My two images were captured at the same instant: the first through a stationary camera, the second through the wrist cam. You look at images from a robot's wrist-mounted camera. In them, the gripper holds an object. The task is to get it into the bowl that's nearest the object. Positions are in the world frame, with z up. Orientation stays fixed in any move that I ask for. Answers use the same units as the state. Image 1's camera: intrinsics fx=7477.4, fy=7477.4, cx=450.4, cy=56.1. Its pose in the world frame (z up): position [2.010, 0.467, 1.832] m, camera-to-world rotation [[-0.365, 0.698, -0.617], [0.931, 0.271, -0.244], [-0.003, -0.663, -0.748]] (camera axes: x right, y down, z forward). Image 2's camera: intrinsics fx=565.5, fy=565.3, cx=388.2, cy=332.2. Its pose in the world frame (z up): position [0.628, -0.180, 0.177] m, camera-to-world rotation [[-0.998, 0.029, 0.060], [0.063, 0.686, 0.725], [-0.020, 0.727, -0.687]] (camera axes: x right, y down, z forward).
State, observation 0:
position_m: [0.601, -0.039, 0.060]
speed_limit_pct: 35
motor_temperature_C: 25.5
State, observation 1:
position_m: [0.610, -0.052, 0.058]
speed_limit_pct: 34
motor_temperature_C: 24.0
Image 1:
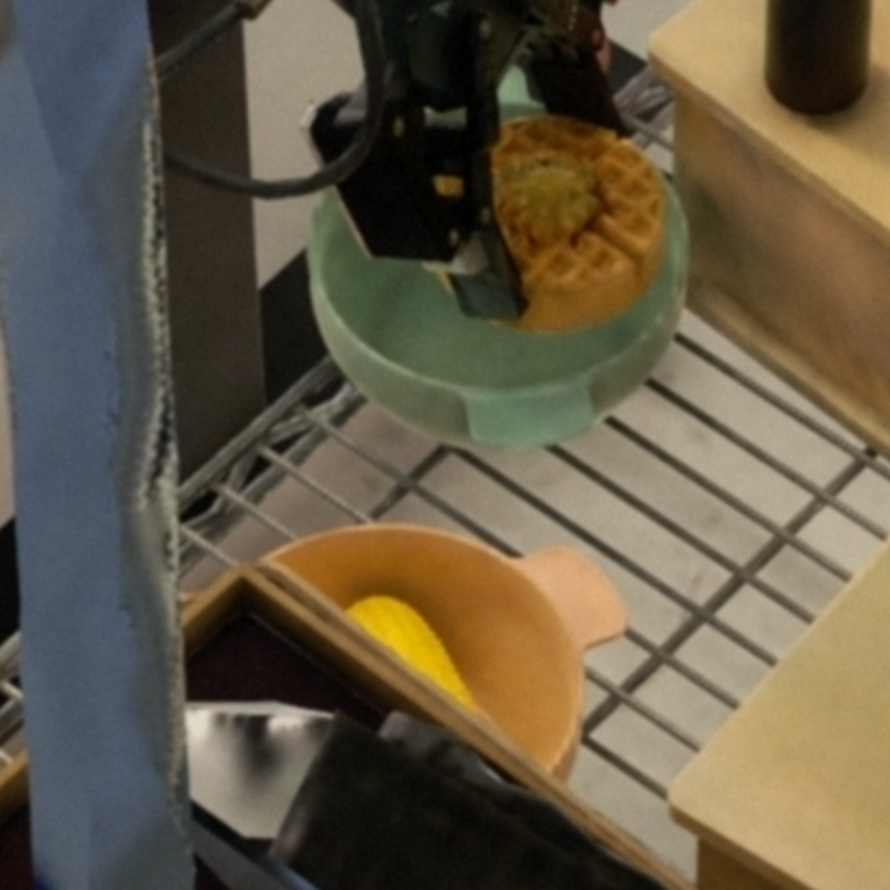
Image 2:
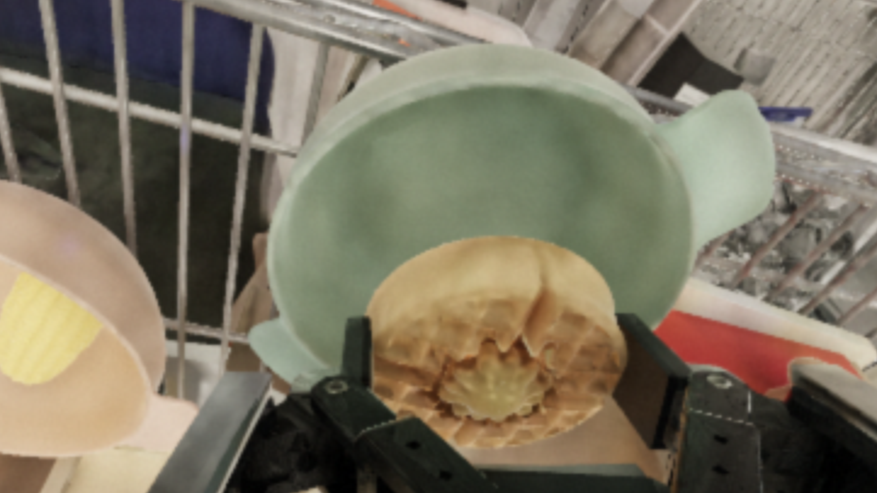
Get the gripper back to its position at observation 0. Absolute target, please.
[0.601, -0.039, 0.060]

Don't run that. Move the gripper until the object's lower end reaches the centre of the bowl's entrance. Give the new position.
[0.614, -0.067, 0.056]

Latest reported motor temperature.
24.0 C
